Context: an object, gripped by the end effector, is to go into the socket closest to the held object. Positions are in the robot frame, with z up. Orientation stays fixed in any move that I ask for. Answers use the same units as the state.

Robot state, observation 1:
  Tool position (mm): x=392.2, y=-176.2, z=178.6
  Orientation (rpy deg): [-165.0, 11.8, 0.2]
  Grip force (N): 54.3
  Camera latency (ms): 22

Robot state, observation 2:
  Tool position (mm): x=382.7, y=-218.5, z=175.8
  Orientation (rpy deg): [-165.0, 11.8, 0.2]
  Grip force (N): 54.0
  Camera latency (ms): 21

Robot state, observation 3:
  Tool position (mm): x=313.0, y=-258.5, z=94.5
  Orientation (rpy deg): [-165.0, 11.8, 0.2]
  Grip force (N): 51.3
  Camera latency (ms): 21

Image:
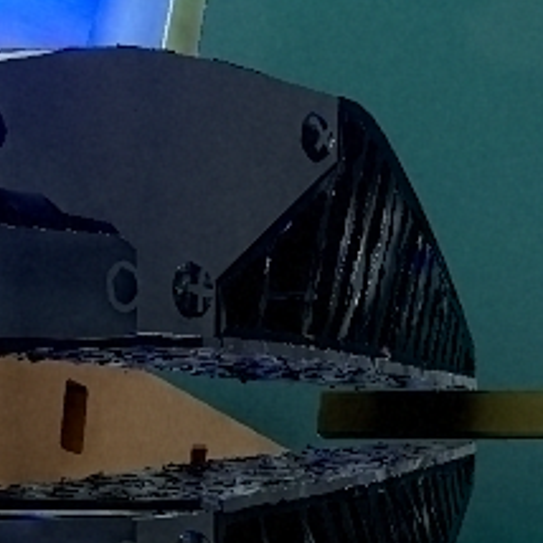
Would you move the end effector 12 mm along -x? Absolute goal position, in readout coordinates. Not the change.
x=301.0, y=-258.5, z=94.5
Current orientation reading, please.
[-165.0, 11.8, 0.2]
